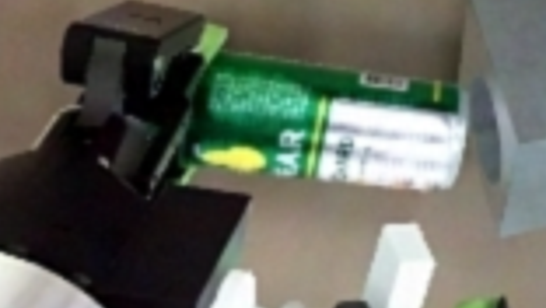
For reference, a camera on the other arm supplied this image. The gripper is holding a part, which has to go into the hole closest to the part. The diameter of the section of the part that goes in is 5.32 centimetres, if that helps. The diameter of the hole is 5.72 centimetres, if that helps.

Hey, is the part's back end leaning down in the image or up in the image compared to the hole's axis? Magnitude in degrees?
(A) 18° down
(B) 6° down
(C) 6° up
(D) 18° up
D
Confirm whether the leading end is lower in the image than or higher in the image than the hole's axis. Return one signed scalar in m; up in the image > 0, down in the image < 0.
-0.002
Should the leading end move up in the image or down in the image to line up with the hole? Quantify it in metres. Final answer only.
up, 0.002 m
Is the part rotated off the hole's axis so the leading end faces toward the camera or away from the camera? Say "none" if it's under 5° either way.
none
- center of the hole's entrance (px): (485,130)
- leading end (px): (459,138)
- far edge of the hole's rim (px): (474,132)
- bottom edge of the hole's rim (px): (494,186)
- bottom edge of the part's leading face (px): (450,187)
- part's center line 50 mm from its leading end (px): (351,125)
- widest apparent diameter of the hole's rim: 113 px
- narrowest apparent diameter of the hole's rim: 25 px
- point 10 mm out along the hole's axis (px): (465,133)
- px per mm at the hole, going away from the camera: 0.4
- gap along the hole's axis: 0.013 m
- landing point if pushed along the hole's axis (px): (485,133)
